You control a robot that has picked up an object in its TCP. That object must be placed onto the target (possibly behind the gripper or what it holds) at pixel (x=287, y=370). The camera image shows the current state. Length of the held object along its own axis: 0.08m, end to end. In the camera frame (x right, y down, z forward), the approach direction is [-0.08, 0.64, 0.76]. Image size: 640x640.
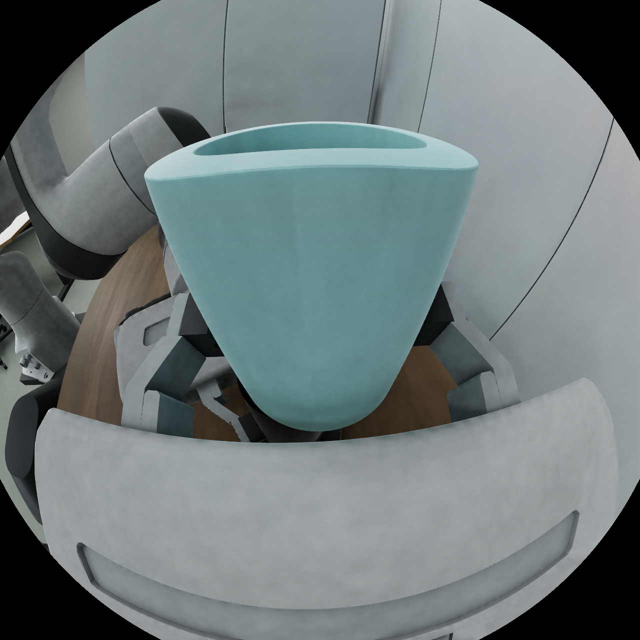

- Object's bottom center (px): x=317, y=355
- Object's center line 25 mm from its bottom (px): x=316, y=314
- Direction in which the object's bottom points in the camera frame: [0.01, 0.65, 0.76]
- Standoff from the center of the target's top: 8.9 mm
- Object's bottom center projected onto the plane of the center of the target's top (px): x=316, y=365
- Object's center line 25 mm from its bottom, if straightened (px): x=323, y=314

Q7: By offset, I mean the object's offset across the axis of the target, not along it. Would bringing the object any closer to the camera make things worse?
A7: No
